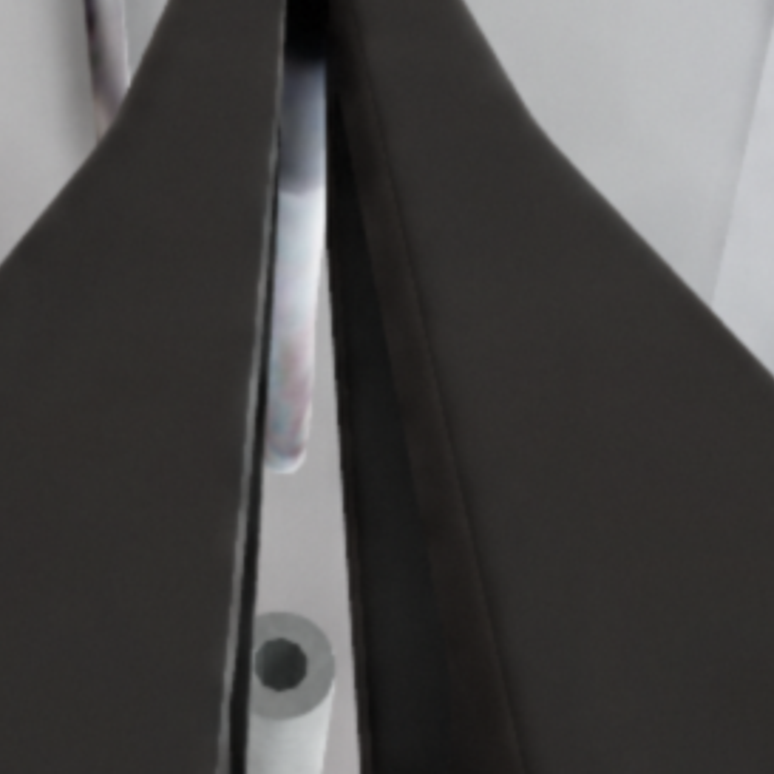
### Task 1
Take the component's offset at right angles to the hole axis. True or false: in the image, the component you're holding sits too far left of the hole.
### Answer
True

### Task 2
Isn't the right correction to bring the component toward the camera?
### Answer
Yes

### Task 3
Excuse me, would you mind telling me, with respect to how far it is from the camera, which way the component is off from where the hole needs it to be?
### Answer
Too far from the camera

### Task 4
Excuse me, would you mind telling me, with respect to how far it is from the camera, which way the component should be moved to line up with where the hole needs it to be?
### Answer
Nearer the camera
